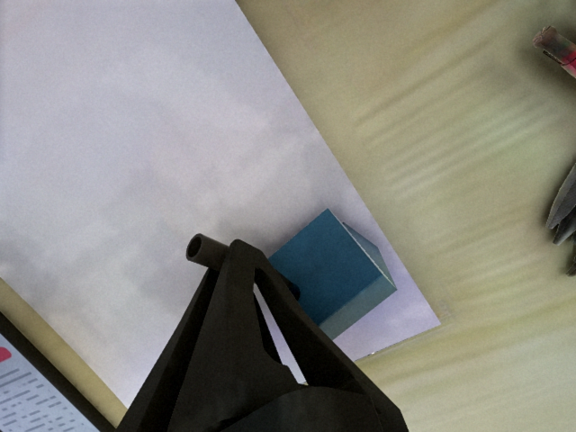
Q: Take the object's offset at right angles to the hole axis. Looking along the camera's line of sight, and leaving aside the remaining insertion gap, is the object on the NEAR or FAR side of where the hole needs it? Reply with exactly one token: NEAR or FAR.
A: FAR
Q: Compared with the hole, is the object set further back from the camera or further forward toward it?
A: Further back
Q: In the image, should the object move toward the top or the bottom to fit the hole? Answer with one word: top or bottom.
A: bottom
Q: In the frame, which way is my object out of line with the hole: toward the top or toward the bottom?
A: top
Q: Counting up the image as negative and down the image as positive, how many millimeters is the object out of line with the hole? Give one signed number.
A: -3.9 mm
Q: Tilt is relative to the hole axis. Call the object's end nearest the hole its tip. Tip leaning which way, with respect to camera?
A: Toward the camera.
